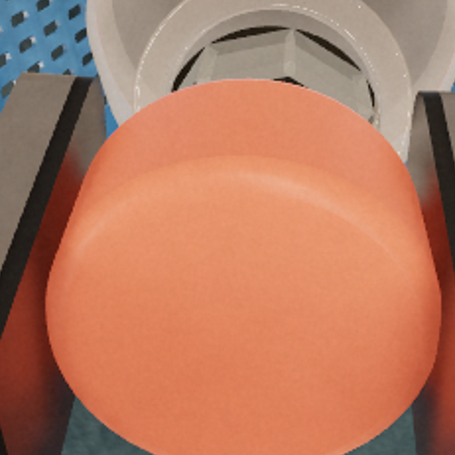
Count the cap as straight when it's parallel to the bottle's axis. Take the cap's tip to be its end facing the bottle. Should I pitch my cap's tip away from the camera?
Yes.

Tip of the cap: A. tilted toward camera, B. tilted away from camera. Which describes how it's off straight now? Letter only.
A

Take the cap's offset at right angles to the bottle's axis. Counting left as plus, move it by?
-2 mm

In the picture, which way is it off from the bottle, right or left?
left

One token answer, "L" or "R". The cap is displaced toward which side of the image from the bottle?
L
